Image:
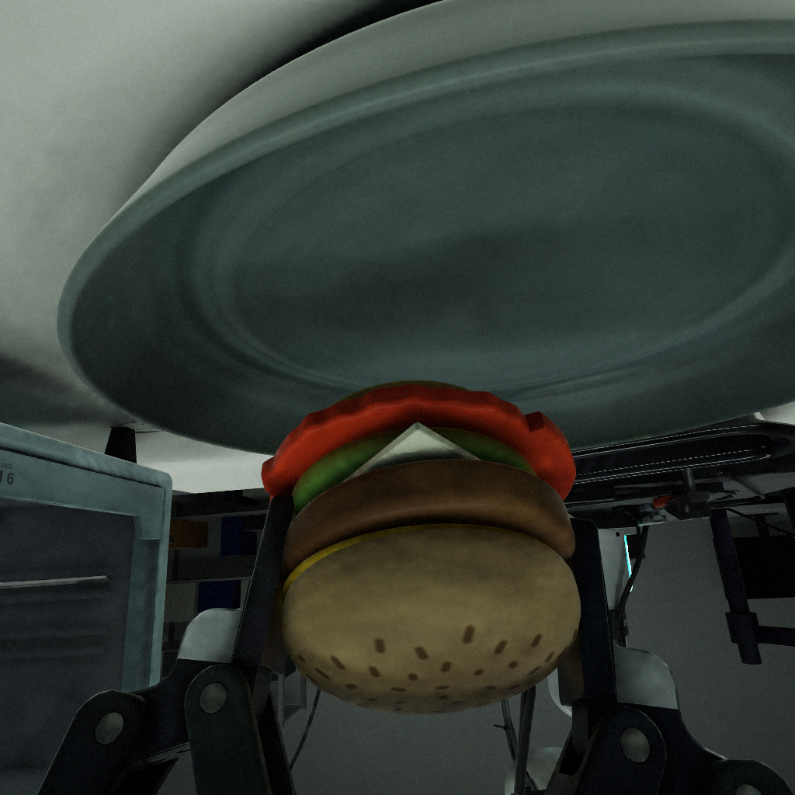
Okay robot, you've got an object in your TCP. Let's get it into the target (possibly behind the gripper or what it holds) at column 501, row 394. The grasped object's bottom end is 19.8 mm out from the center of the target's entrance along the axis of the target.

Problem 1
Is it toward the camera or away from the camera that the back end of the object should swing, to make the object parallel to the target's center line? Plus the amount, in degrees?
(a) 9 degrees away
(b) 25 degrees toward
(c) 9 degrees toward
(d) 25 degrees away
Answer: d
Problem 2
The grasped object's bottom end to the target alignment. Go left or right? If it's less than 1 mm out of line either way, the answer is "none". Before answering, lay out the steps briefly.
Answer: Leading end at (408, 448), target at (501, 394)
Gap along the axis ≈ 19.8 mm
Pushed straight in, it lands at (404, 383)
Its miss has a component of 96.0 px left
Scale that way ≈ 3.17 px/mm
Offset = 96.0 / 3.17 = 30.3 mm
=> right
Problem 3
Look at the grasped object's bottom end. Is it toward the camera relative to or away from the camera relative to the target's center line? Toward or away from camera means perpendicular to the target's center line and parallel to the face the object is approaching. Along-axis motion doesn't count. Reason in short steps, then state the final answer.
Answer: Leading end at (408, 448), target at (501, 394)
Gap along the axis ≈ 19.8 mm
Pushed straight in, it lands at (404, 383)
Its miss has a component of 20.1 px toward the camera
Scale that way ≈ 0.95 px/mm
Offset = 20.1 / 0.95 = 21.2 mm
=> toward
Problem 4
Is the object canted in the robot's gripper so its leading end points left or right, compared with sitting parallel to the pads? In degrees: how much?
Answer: left, 9 degrees
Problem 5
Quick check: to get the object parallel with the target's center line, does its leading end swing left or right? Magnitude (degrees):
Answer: right, 3 degrees
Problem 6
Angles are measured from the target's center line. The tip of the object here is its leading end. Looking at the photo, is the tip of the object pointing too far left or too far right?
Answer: It's pointing too far left.
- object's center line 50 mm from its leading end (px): (422, 626)
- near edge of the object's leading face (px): (389, 377)
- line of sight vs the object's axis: 54 degrees
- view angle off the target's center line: 74 degrees
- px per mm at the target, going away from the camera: 0.9
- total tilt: 25 degrees
